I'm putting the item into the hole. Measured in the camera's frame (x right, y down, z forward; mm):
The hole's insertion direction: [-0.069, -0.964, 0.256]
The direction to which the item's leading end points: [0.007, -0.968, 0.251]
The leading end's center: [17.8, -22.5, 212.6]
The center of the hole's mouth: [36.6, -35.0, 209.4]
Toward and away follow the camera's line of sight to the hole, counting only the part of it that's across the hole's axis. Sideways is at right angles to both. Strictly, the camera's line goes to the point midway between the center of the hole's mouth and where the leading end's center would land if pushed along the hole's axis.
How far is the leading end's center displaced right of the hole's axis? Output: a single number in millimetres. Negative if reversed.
-20
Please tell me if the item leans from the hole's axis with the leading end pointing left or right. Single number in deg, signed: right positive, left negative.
4.4
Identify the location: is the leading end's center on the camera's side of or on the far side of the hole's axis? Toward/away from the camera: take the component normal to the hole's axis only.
Far side
